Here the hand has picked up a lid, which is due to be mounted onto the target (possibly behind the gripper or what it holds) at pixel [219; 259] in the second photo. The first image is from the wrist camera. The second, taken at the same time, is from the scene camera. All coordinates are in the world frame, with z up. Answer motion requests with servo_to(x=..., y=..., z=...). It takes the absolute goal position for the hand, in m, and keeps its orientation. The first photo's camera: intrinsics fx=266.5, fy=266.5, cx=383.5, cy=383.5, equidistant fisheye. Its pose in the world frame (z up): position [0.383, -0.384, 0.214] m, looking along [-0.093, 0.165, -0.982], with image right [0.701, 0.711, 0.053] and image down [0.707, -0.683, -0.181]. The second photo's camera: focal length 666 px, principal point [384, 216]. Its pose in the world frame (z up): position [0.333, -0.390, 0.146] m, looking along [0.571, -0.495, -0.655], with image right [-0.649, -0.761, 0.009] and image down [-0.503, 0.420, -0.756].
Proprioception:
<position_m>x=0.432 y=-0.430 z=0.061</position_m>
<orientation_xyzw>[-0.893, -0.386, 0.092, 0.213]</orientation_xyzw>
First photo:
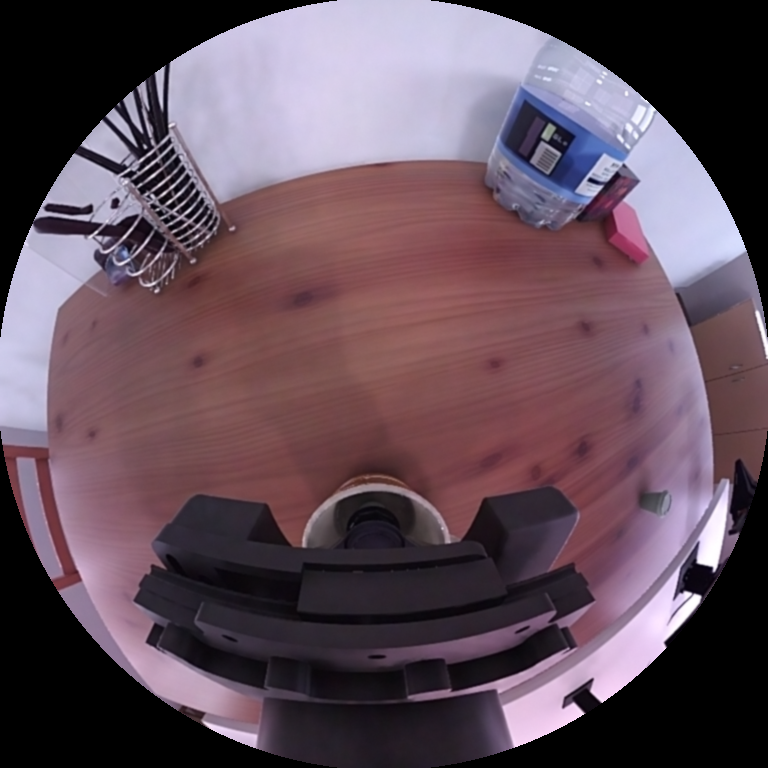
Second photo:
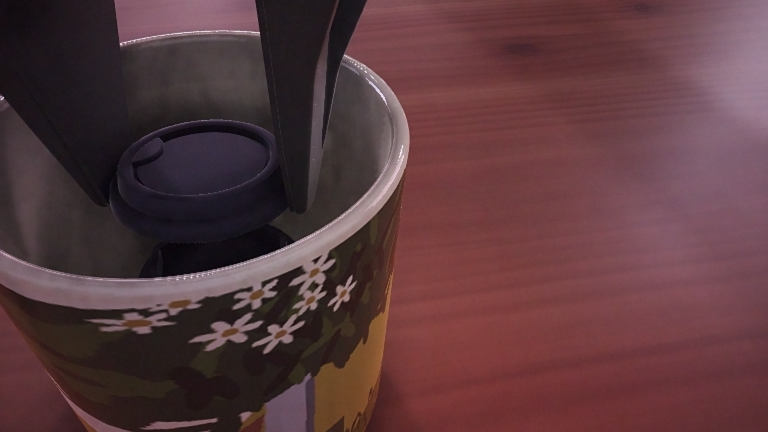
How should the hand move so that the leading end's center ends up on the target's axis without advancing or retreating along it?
servo_to(x=0.430, y=-0.429, z=0.061)
